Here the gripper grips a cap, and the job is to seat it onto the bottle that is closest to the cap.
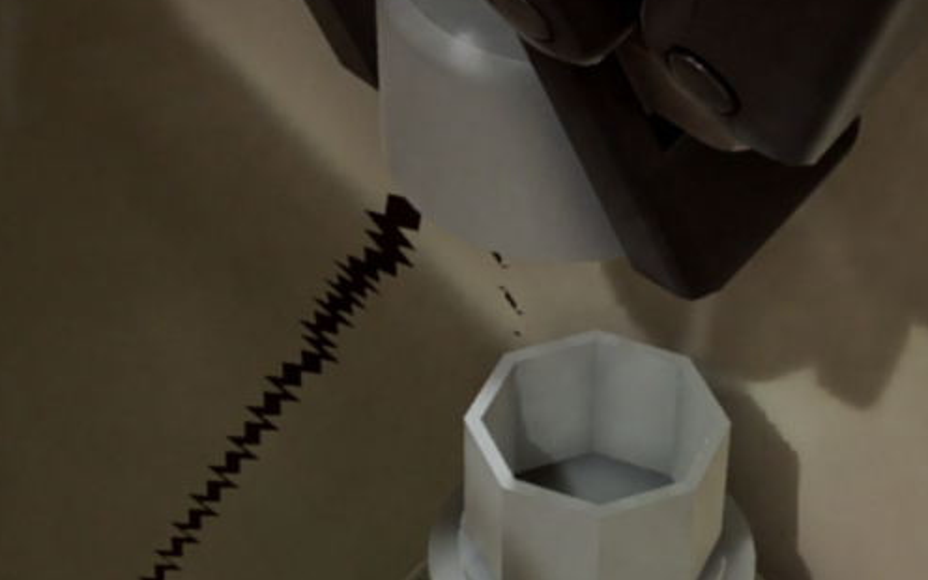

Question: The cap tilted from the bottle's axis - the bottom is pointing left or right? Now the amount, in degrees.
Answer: 0 degrees
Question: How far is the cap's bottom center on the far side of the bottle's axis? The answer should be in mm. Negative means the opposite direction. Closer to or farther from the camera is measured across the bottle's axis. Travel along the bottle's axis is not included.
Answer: -1.6
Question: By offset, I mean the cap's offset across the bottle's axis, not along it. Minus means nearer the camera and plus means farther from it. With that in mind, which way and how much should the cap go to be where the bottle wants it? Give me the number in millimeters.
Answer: +1.6 mm
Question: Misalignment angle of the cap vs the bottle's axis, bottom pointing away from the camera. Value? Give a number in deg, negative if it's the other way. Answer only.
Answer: 2
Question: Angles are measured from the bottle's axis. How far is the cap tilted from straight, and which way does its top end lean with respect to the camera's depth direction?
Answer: 2 degrees, top end toward the camera
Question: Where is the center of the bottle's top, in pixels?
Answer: (599, 420)
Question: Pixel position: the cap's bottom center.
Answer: (563, 138)
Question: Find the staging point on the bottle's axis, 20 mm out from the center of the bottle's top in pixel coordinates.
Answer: (606, 260)
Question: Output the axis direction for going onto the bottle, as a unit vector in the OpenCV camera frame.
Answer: [-0.10, 0.67, 0.74]
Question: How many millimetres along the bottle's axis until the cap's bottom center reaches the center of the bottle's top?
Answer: 34.7 mm
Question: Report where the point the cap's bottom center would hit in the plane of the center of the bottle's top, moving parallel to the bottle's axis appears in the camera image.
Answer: (554, 430)
